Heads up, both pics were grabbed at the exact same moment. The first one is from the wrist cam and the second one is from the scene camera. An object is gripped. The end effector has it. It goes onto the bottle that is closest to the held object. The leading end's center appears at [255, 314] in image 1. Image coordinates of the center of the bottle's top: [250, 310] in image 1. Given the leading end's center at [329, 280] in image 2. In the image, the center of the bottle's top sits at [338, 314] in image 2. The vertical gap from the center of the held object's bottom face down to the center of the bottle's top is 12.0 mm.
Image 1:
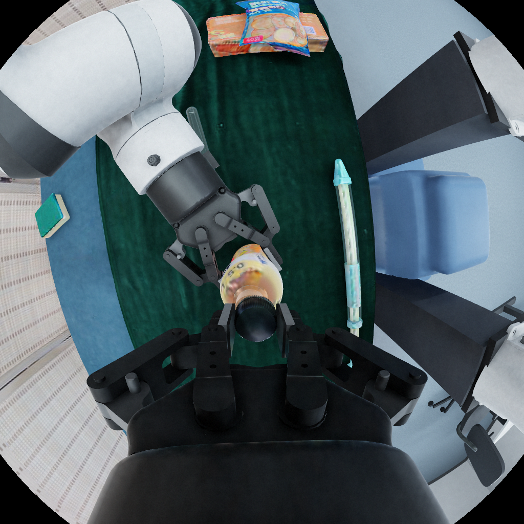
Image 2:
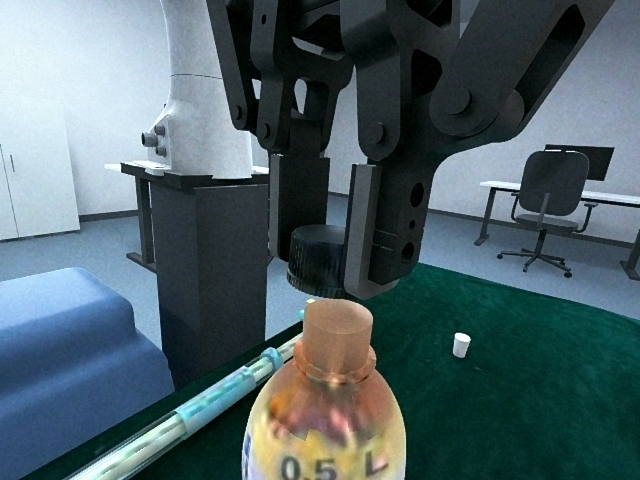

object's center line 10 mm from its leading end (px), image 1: [255, 320]
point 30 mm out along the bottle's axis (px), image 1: [249, 327]
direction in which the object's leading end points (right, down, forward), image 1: [-0.04, -0.22, 0.97]
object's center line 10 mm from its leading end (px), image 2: [332, 253]
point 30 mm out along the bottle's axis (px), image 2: [346, 233]
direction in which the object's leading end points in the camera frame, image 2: [-0.10, 0.96, 0.25]
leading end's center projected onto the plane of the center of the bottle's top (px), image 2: [326, 311]
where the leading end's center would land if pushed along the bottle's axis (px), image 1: [255, 307]
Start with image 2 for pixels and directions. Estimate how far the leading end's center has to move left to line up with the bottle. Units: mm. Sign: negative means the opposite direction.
-4.2
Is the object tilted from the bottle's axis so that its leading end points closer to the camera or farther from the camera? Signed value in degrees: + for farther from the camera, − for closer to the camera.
-2
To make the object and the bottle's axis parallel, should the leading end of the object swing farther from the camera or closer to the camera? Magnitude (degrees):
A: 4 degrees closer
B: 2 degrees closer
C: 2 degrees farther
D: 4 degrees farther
C
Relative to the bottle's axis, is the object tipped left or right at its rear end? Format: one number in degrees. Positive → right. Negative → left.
1
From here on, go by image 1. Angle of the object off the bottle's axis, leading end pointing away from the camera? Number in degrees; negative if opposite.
-2
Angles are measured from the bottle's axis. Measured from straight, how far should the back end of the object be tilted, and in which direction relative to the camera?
2°, toward the camera
